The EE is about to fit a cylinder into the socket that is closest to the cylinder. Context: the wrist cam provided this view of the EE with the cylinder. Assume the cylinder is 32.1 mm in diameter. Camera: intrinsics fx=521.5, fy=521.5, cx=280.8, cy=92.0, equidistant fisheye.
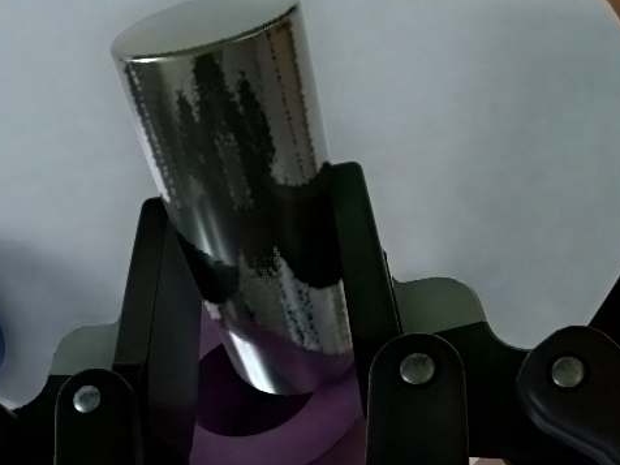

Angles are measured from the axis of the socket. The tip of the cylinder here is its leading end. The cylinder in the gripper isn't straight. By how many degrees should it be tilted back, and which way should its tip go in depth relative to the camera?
7°, tip toward the camera
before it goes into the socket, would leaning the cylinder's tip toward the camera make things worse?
no
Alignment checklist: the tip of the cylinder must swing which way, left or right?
right
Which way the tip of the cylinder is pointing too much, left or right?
It points too much to the left.
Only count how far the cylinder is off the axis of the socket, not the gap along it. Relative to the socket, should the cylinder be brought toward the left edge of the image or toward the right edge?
It should be brought toward the left edge.
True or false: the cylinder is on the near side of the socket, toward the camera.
False
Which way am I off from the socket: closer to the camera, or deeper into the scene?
Deeper into the scene.
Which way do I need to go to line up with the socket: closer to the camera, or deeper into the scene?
Closer to the camera.
